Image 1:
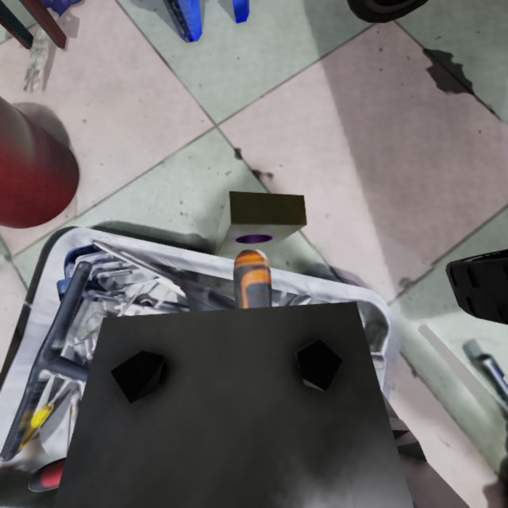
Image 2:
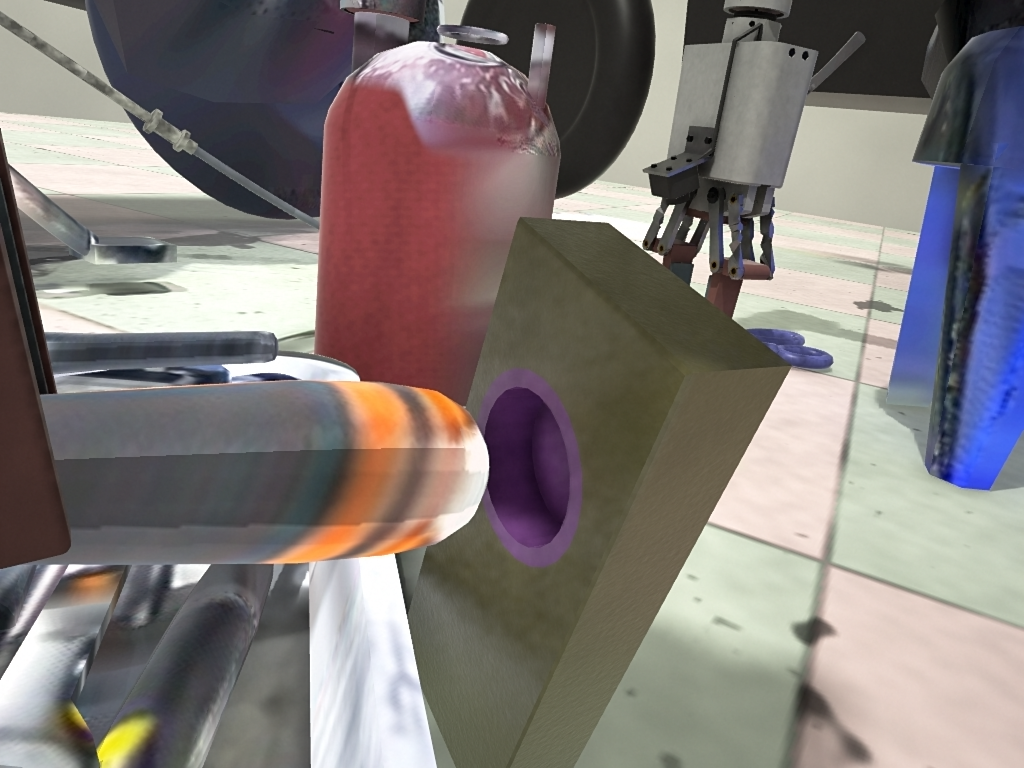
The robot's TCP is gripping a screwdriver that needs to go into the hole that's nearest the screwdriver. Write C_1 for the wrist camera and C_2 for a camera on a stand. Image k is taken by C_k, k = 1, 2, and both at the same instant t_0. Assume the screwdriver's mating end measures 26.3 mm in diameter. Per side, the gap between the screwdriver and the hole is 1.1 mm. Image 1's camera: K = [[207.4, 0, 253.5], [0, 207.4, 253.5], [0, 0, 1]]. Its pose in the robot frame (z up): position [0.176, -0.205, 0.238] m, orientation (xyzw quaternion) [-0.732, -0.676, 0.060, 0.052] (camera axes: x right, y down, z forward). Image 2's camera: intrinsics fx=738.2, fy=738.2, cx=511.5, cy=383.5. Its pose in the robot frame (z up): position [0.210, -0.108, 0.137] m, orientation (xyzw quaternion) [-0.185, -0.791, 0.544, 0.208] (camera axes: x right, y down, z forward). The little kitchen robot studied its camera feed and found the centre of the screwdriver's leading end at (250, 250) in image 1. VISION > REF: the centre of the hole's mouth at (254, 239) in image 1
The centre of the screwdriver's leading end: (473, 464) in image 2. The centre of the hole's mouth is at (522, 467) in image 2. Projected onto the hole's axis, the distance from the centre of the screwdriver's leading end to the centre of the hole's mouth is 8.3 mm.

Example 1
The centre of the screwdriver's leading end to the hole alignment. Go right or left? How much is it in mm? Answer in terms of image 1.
3 mm right

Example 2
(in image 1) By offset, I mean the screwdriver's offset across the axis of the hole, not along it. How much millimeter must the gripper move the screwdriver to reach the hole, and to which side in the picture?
3 mm to the right

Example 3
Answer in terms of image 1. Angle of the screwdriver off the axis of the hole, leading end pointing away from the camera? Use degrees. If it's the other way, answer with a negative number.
5.8

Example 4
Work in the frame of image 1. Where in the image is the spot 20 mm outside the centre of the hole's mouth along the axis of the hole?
(255, 265)

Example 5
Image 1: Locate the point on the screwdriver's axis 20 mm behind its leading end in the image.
(252, 276)

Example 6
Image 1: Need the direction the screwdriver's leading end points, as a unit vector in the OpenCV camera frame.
[-0.06, -0.96, 0.26]

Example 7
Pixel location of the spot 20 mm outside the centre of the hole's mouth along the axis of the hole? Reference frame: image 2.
(419, 481)

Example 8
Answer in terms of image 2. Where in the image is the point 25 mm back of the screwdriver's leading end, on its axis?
(335, 469)

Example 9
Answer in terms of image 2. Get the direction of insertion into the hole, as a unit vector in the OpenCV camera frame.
[0.85, -0.06, 0.52]

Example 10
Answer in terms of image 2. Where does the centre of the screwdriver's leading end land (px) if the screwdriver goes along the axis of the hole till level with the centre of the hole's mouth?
(513, 459)

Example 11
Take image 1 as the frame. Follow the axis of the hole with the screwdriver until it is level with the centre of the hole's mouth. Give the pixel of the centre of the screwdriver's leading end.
(250, 239)

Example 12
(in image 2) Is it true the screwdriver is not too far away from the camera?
No

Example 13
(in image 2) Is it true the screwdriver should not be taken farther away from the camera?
Yes
